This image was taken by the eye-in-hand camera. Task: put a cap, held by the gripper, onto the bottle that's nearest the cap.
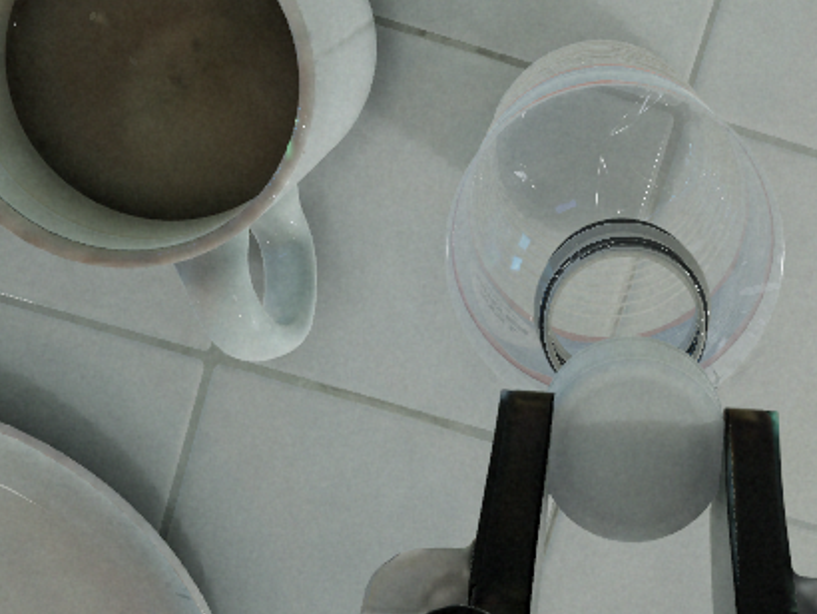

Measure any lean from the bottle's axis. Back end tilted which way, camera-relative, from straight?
Toward the camera.

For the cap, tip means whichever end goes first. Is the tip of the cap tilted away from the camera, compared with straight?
Yes

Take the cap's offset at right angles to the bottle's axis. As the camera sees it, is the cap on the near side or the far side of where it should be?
the far side
